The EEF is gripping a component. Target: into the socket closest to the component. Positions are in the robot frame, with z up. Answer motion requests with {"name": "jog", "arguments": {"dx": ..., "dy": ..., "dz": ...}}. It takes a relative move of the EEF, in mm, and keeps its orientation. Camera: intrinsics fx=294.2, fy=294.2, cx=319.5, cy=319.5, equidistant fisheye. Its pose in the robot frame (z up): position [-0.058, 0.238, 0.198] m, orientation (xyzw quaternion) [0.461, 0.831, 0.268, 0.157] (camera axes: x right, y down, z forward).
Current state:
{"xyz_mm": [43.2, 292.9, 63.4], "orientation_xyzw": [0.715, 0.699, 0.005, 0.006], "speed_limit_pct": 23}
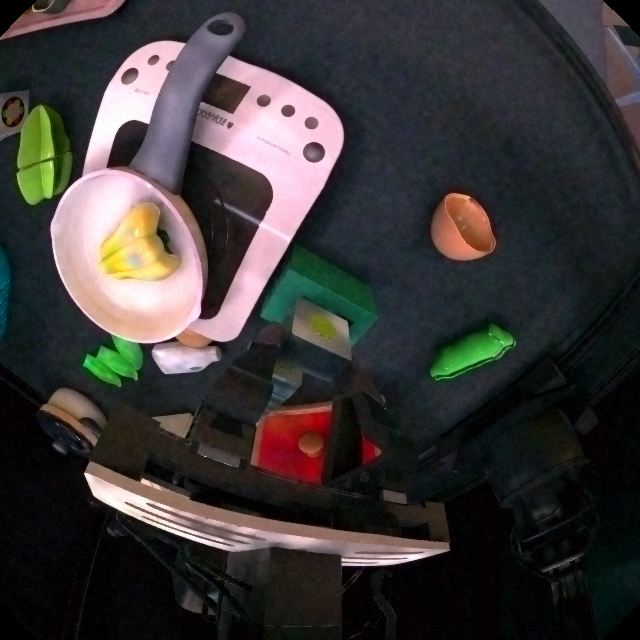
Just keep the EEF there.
{"name": "jog", "arguments": {"dx": 0.0, "dy": 0.0, "dz": 0.0}}

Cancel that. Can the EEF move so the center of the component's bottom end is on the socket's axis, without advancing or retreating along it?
{"name": "jog", "arguments": {"dx": 0.3, "dy": 4.7, "dz": 0.0}}
